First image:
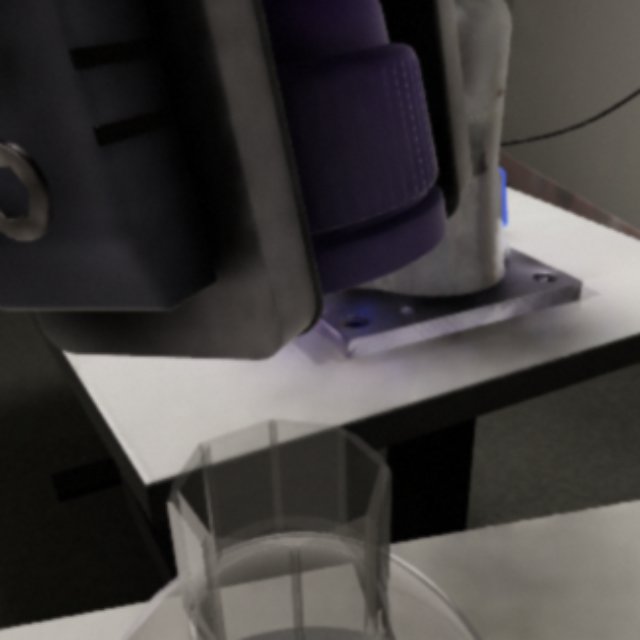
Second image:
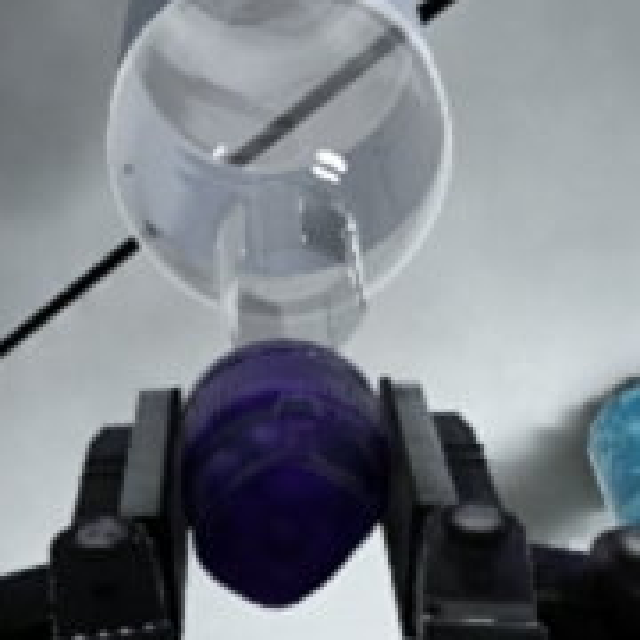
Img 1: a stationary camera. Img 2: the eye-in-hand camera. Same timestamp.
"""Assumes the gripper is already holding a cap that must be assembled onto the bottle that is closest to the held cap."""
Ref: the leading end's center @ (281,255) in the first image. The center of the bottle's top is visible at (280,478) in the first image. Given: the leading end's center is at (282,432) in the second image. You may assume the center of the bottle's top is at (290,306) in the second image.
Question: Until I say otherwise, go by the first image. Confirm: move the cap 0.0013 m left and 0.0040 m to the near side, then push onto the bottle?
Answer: No. That move goes the wrong way. Swing the cap's back end 10 degrees right and 6 degrees to the near side, pivoting on its leading end. Move the cap 0.0013 m left and 0.0040 m to the far side. Then push it straight on.
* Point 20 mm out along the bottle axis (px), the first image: (272,329)
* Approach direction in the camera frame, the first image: [-0.03, 0.88, 0.48]
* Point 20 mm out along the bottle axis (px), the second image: (296,376)
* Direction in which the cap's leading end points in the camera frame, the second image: [-0.04, -0.48, 0.88]
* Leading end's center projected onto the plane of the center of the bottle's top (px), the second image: (275,321)
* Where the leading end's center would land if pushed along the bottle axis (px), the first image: (292,499)
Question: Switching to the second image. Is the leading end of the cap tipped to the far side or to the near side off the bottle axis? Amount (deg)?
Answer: Far side, 11 degrees
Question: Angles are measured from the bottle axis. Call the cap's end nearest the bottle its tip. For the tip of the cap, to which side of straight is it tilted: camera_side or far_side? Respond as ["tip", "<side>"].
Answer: ["tip", "far_side"]
